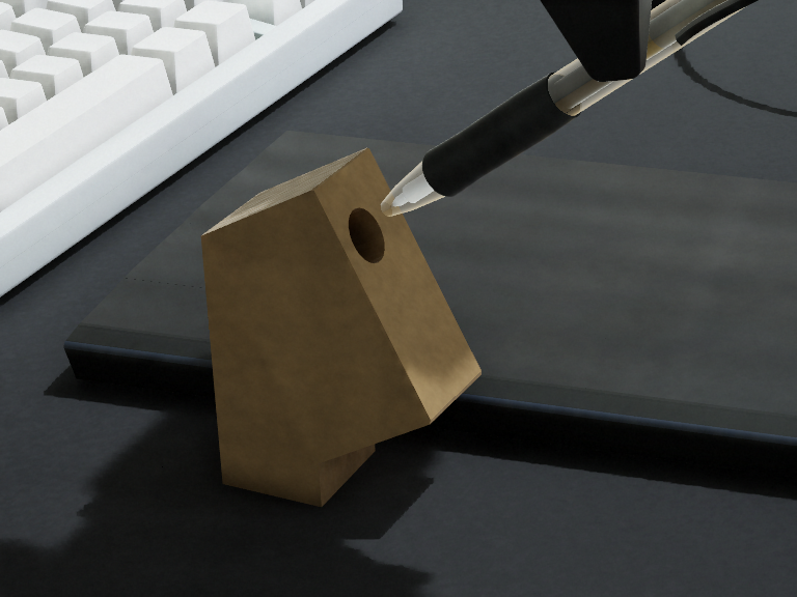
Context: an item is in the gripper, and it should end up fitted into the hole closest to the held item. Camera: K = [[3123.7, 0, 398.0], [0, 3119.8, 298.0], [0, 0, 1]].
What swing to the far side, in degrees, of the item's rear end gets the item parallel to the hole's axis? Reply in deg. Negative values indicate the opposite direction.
+5
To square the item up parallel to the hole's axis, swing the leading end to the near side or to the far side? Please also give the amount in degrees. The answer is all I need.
Near side, 5°
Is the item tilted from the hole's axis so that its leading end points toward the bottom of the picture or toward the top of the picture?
Down
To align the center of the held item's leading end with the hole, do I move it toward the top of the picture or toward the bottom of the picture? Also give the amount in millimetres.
Down, 3.7 mm
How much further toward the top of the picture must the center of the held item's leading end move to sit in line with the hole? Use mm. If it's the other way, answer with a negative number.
-3.7
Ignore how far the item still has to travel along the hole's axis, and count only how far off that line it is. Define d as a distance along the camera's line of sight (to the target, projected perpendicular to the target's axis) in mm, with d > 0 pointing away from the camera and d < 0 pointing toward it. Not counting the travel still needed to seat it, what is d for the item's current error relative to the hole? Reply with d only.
3.5
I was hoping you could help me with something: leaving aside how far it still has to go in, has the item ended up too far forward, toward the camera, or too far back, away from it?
back
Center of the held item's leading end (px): (386, 209)
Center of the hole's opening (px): (366, 235)
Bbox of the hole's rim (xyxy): [348, 207, 384, 263]
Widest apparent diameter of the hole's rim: 59 px
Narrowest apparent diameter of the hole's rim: 31 px
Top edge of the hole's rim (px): (355, 208)
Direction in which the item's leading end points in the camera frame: [-0.68, 0.42, 0.60]
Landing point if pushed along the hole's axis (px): (368, 216)
